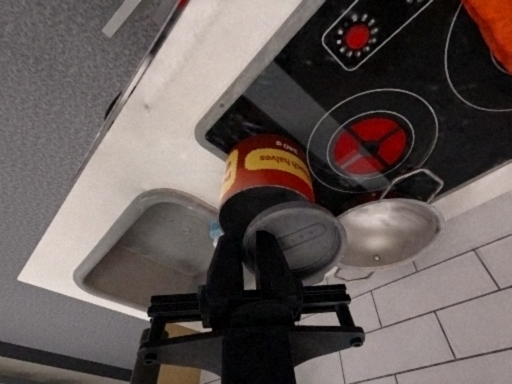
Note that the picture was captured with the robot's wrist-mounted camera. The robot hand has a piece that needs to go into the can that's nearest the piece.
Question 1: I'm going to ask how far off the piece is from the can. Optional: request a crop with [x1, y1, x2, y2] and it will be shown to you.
[160, 130, 400, 370]
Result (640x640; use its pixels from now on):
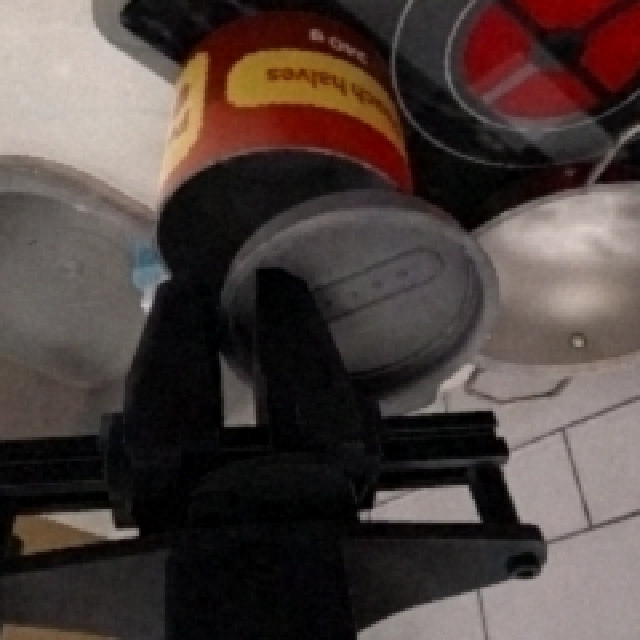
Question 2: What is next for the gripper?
Swing the piece's back end 6° to the left and 9° further from the camera, pivoting on its leading end. Shift the piece 15.1 mm to the left and 7.6 mm nearer to the camera. Then slide it straight in.
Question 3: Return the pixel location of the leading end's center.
(350, 290)
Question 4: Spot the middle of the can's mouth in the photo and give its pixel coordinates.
(285, 243)
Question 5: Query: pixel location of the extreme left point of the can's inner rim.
(158, 249)
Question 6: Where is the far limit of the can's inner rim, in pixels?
(292, 318)
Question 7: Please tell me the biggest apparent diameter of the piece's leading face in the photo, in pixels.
257 px
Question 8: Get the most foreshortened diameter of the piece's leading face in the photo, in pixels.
185 px
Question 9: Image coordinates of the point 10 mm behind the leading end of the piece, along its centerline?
(358, 321)
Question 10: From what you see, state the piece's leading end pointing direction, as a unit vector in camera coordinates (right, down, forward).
[-0.08, -0.56, 0.82]
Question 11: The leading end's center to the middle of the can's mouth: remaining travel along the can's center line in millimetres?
9.3 mm
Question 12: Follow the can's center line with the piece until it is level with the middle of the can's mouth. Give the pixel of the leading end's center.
(347, 260)
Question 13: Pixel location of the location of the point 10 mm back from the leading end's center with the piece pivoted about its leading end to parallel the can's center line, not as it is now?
(353, 325)
